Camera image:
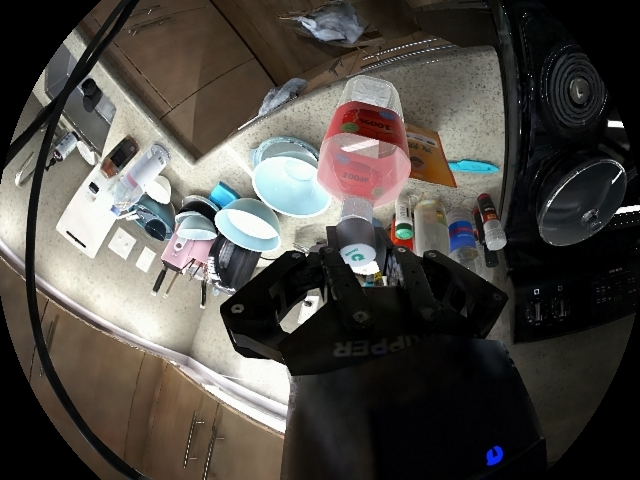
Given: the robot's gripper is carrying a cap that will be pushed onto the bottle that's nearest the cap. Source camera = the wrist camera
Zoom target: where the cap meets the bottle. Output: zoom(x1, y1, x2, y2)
zoom(300, 200, 400, 300)
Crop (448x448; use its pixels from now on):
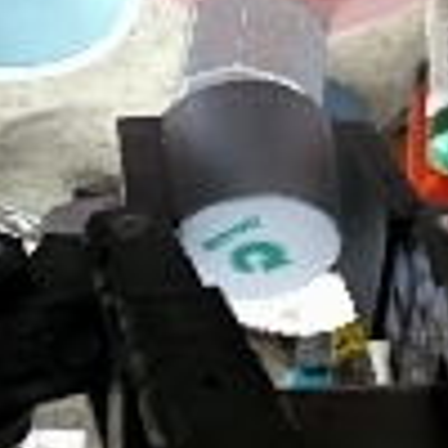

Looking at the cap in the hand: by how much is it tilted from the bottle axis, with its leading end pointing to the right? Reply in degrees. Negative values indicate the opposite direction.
-12

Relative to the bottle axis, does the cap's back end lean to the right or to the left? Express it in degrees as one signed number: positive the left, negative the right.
-12

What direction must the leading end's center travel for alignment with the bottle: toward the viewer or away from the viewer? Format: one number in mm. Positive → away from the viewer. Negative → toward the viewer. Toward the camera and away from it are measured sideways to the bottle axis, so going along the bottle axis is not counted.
0

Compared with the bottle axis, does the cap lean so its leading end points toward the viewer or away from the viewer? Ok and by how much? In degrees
8 degrees away

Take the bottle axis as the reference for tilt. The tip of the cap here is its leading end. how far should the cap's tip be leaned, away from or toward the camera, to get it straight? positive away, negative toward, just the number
-8°
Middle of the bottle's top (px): (243, 114)
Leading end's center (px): (239, 146)
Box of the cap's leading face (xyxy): [145, 78, 331, 205]
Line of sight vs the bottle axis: 53 degrees
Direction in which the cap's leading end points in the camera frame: [0.00, -0.75, 0.66]
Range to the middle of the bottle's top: 18.0 cm
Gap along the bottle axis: 7 mm
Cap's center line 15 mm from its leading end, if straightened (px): (227, 219)
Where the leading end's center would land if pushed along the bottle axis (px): (244, 113)
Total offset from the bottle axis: 0 mm
